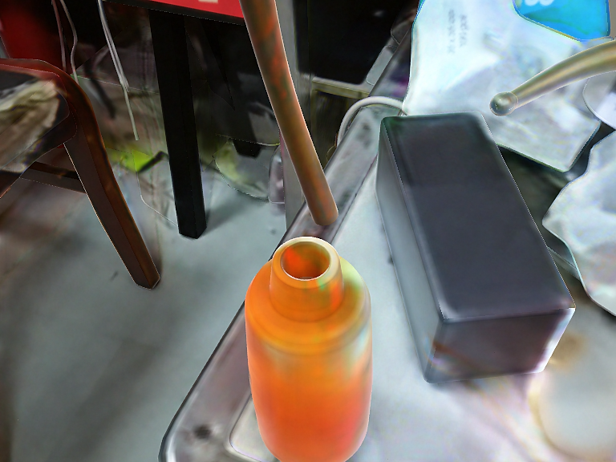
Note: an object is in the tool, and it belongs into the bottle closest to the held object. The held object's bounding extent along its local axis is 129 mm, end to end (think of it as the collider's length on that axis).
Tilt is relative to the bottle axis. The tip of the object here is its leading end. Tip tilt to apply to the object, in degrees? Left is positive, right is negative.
+8.9°
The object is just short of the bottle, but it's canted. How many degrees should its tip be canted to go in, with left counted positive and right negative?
+8.9°
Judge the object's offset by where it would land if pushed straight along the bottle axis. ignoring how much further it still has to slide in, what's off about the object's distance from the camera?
it's too close
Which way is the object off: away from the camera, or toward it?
toward
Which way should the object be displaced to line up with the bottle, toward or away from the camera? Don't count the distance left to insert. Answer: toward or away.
away
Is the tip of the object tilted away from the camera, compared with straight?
Yes
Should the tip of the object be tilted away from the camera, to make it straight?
No
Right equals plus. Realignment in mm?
-6 mm
